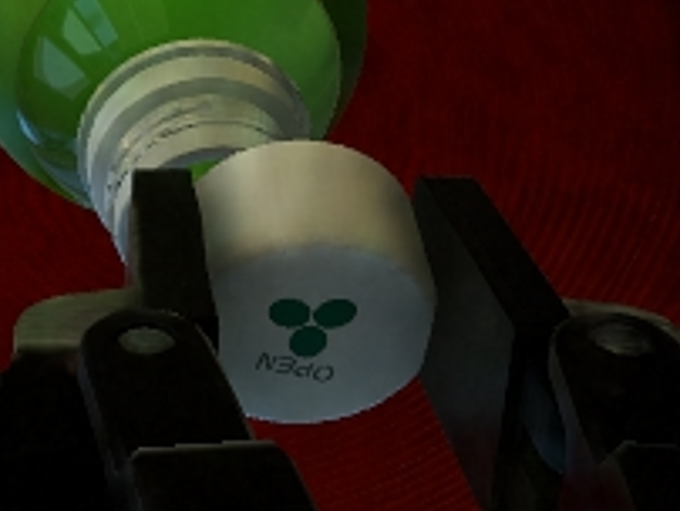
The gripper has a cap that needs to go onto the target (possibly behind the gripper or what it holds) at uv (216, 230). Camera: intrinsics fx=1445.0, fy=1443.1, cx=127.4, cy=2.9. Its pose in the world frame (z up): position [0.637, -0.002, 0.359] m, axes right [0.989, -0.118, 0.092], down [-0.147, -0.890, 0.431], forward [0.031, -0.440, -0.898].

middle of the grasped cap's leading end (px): [290, 233]
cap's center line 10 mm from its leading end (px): [301, 290]
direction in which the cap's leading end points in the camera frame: [-0.03, -0.53, 0.85]
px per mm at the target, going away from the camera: 6.6
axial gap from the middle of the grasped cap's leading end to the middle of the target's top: 0.0055 m
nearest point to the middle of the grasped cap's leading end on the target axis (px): [222, 256]
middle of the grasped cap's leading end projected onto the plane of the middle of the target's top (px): [281, 208]

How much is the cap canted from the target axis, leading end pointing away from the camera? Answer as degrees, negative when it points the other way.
-5

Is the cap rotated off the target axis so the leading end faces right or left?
right

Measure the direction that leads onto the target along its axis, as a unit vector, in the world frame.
[0.00, 0.00, -1.00]

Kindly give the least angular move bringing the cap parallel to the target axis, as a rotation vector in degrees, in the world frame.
[-6, 4, 0]

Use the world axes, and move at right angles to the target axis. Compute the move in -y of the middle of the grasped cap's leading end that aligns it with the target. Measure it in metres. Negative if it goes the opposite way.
0.0019
